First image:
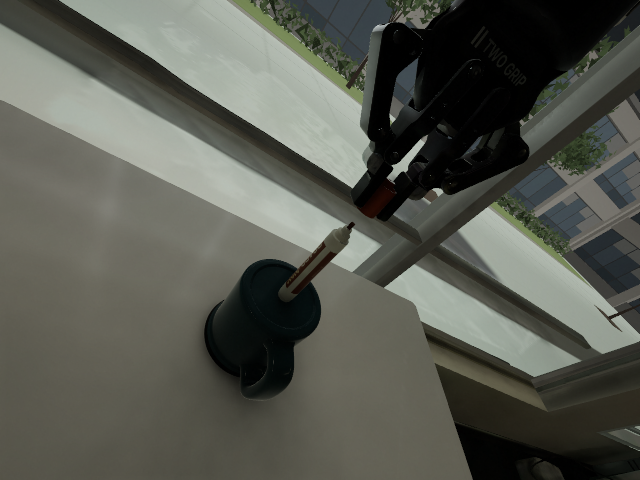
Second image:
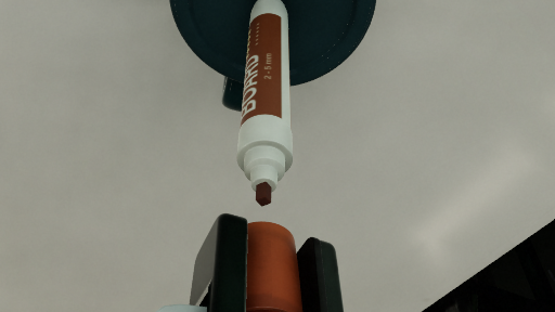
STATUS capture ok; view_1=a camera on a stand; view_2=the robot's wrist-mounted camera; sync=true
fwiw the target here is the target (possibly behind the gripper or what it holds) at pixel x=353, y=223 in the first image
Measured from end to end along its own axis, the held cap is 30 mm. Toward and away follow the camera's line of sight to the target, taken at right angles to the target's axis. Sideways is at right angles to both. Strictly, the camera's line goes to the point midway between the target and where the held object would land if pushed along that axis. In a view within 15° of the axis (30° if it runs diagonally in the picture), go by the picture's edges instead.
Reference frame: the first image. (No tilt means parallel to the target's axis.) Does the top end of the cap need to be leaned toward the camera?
Yes
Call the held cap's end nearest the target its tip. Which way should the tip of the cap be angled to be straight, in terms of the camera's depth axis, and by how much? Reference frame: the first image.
Away from the camera, 4.6°
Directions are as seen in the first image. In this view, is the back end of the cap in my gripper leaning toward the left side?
Yes
